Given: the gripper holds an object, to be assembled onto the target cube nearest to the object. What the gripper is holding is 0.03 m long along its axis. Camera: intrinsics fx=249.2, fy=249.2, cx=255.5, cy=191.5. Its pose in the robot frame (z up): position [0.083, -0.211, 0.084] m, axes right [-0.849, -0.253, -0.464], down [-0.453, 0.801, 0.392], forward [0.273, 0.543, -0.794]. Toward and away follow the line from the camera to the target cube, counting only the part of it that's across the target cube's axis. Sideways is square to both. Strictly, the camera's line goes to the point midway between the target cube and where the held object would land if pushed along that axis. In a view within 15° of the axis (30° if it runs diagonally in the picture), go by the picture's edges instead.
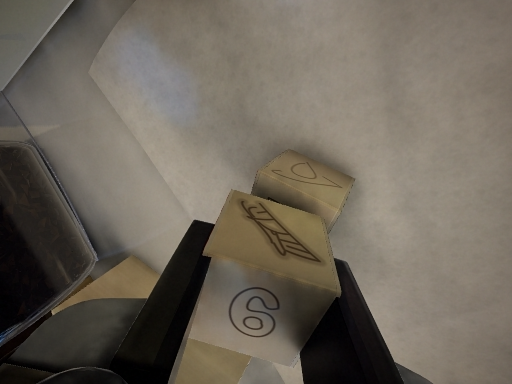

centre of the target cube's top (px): (282, 224)
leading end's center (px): (263, 238)
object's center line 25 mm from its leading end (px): (255, 301)
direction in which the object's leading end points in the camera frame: [0.11, -0.45, 0.89]
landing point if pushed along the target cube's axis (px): (273, 226)
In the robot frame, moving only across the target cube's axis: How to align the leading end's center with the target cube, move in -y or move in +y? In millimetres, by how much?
-y, 3.2 mm
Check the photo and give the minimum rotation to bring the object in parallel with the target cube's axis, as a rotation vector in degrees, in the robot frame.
[-6, 21, 0]
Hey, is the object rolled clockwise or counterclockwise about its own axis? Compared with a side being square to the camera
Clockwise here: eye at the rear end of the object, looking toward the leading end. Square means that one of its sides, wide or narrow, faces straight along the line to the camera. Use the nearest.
clockwise
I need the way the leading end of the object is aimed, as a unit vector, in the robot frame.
[0.35, 0.10, -0.93]
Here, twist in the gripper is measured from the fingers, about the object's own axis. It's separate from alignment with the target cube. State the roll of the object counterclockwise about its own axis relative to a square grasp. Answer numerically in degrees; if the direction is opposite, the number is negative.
+1
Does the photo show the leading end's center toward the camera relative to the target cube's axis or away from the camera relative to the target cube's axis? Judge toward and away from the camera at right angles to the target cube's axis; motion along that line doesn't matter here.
away
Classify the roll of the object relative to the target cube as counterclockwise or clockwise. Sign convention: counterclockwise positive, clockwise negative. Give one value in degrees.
0
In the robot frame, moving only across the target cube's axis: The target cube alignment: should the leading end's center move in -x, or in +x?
-x
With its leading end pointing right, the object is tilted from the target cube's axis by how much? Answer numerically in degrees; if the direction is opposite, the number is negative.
-19
